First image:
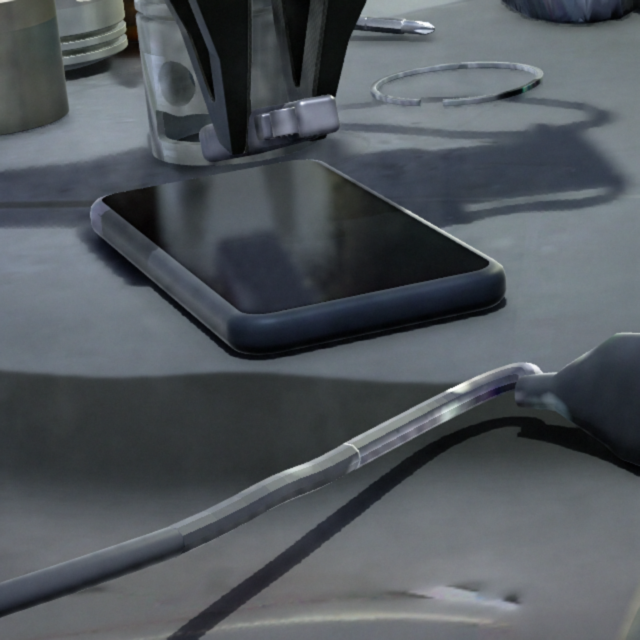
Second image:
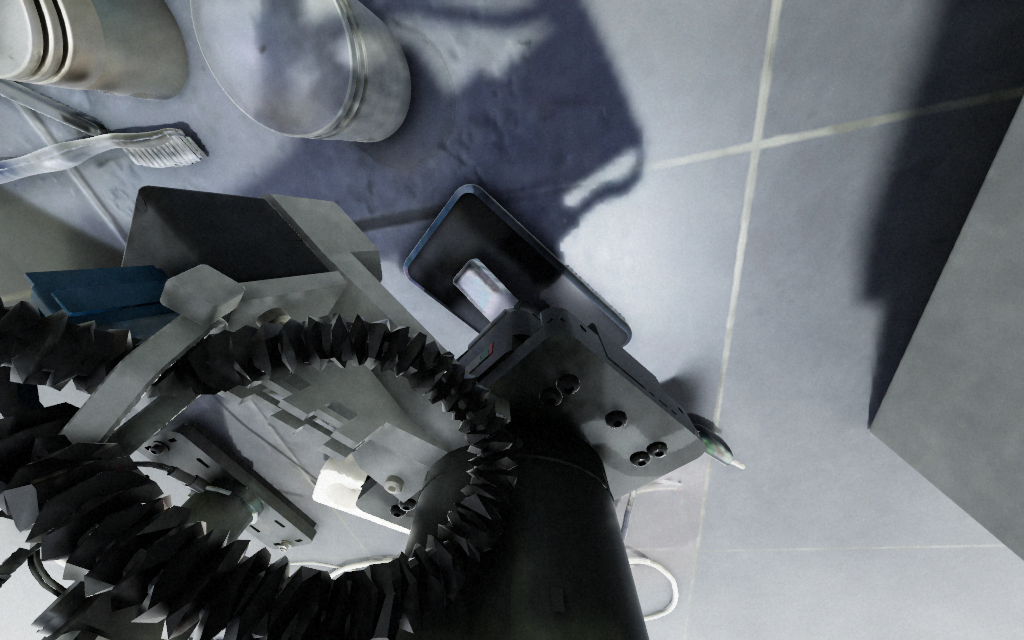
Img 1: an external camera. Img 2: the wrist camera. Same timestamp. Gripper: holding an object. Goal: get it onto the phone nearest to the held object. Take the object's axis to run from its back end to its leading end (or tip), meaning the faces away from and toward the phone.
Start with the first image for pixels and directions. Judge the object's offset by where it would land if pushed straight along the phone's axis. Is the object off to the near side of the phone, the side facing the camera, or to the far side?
far
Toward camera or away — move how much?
6.2 mm toward the camera.
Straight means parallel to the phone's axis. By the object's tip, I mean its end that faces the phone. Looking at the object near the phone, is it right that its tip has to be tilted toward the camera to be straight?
No
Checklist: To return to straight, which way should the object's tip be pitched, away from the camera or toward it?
The tip should be pitched 15° away from the camera.
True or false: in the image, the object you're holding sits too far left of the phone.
True
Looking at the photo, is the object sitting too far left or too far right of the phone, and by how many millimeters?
Too far left, 0.9 mm
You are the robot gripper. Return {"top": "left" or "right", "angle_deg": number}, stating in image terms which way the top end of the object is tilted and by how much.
{"top": "left", "angle_deg": 5}
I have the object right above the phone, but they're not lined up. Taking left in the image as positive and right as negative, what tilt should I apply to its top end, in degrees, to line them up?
-5°
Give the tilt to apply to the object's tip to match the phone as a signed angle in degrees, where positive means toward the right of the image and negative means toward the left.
-5°
